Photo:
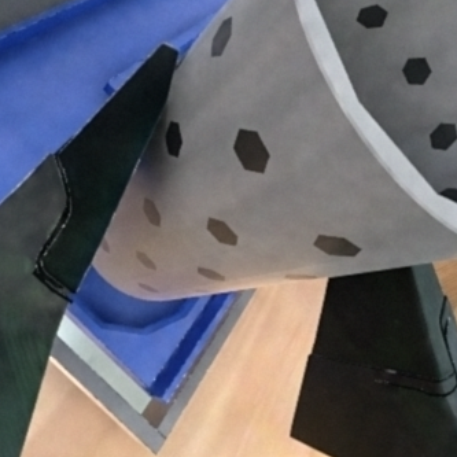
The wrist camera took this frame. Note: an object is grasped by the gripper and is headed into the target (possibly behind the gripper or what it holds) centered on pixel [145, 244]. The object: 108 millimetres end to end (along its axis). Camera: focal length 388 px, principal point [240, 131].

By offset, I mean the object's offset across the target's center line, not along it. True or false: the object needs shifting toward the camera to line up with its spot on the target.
False
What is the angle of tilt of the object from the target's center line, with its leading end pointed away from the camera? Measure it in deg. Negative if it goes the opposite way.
-1
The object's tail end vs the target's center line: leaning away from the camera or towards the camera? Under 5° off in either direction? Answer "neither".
neither
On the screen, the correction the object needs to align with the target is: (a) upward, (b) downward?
(b) downward
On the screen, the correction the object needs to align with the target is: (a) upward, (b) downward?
(b) downward
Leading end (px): [162, 213]
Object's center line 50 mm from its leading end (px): [236, 170]
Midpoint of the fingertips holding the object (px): [278, 111]
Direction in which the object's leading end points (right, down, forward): [-0.54, 0.38, 0.75]
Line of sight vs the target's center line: 21°
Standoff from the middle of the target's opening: 29.7 mm
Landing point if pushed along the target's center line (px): [135, 228]
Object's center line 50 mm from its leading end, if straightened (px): [235, 172]
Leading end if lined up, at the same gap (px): [174, 231]
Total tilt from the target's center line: 1°
